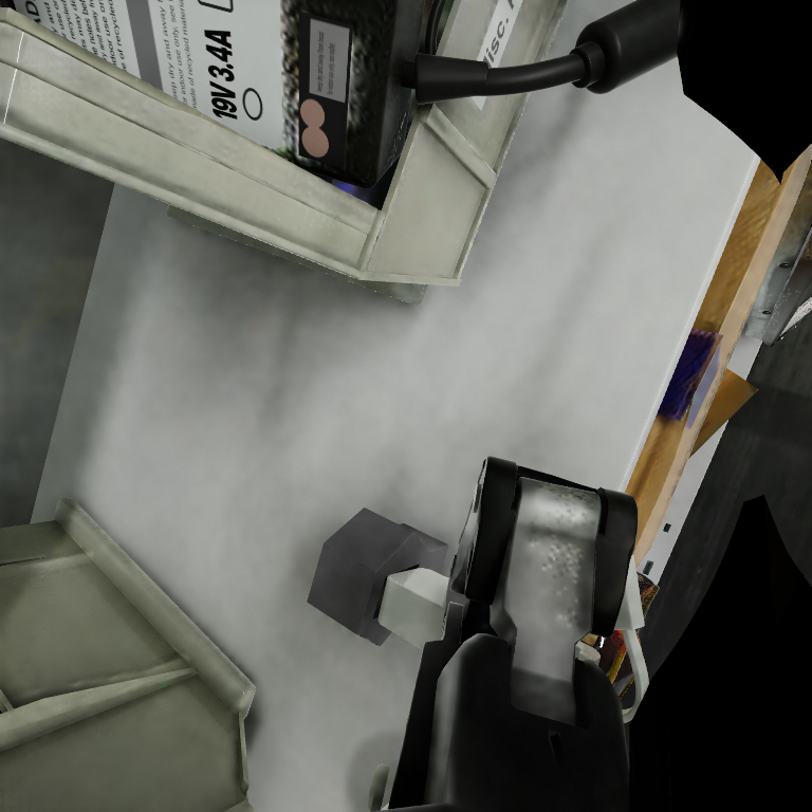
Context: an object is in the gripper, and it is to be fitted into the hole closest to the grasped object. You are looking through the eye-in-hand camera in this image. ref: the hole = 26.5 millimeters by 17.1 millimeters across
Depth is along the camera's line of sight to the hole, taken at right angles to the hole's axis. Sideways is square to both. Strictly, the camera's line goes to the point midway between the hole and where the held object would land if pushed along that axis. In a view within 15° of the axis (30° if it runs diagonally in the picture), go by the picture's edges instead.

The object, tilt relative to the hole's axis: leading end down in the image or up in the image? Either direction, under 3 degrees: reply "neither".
neither
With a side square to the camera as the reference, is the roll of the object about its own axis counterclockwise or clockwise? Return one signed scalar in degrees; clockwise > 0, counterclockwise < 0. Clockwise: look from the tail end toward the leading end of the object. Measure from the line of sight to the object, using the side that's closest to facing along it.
-25
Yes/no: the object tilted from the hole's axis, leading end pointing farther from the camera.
yes
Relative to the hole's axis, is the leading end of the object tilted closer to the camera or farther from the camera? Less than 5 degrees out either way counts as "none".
farther
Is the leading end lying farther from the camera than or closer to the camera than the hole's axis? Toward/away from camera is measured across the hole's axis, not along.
closer
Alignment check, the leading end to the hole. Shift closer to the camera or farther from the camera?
farther
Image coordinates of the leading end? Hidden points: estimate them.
[399, 591]
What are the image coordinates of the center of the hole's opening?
[397, 590]
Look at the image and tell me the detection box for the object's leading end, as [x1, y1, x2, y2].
[374, 566, 422, 619]
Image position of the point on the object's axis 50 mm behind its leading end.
[522, 658]
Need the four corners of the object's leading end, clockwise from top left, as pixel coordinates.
[384, 574], [422, 566], [413, 607], [374, 619]
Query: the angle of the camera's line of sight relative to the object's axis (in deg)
58 degrees
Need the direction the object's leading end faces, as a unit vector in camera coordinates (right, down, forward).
[-0.76, -0.19, 0.62]
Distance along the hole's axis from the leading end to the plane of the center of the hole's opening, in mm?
6.7 mm
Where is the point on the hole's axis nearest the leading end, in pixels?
[411, 598]
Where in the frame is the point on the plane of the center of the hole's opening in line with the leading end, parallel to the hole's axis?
[384, 583]
